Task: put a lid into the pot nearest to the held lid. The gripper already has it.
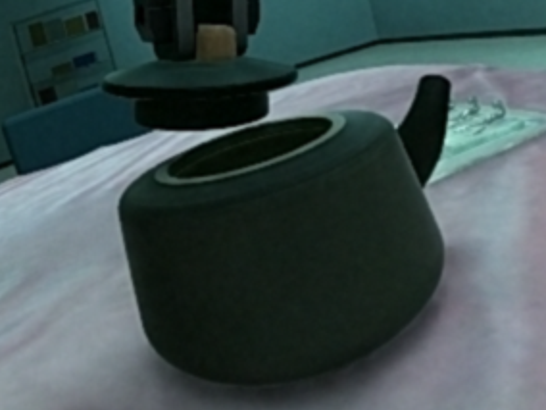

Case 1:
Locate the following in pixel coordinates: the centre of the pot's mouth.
(248, 144)

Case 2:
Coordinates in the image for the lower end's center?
(201, 114)

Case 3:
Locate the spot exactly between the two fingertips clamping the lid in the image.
(198, 32)

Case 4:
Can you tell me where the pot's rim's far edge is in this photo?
(241, 130)

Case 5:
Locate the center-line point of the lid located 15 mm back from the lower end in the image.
(199, 66)

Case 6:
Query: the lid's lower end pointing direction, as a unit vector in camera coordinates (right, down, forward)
[0.00, 0.97, 0.23]

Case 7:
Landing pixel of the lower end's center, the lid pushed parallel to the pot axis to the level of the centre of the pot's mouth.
(212, 148)

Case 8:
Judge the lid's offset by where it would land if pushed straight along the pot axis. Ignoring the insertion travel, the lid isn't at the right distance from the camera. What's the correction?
Bring it closer to the camera.

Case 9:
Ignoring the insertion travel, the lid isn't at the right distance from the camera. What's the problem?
It's too far from the camera.

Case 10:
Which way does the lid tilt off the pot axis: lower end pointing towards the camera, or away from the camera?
away

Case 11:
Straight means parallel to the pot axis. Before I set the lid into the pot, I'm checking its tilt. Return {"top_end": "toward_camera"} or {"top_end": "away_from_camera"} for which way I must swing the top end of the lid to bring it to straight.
{"top_end": "away_from_camera"}

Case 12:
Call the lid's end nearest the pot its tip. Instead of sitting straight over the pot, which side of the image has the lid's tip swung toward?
Left

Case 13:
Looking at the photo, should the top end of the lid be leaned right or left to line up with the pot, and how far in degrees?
Left, 14°
